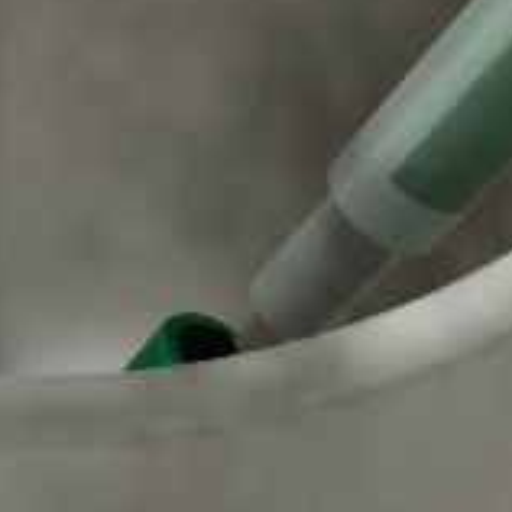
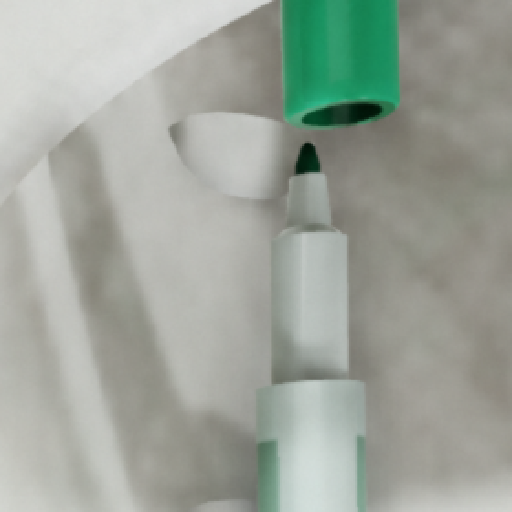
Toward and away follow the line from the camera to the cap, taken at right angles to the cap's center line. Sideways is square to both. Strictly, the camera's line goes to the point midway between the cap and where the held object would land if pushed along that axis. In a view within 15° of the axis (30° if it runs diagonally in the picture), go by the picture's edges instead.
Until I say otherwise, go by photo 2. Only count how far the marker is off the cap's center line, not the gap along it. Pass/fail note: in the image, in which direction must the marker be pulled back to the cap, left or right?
Right
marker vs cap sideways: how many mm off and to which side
3.1 mm, left
